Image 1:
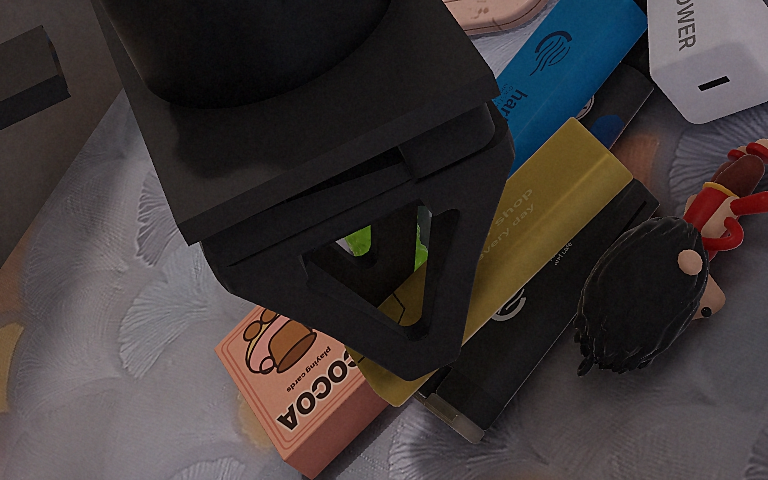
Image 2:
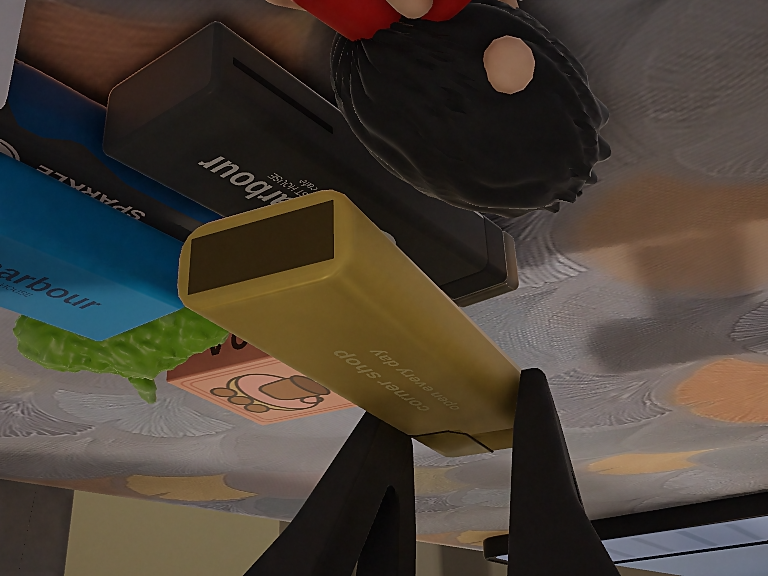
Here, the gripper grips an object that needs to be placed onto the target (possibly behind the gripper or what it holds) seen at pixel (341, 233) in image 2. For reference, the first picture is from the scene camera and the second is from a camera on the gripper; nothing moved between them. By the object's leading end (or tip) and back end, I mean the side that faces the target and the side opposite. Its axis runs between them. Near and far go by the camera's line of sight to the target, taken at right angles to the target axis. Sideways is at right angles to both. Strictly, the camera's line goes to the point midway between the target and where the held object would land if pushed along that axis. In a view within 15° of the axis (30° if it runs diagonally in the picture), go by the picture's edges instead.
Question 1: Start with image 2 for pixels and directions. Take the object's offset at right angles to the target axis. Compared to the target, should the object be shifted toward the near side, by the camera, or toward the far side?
Toward the far side, 3.7 mm.
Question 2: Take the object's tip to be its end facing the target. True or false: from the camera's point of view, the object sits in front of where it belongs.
True
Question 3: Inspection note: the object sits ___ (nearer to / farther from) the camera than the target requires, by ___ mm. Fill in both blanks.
Nearer to, 3.7 mm
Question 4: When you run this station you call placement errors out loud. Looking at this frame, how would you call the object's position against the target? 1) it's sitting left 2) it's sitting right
2
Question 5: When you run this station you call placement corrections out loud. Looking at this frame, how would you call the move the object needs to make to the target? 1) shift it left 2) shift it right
1
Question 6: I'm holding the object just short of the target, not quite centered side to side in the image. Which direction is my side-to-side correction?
Leftward.
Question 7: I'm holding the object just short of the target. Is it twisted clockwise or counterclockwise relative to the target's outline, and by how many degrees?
Clockwise, 12 degrees.
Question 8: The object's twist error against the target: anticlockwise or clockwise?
The twist error is clockwise.
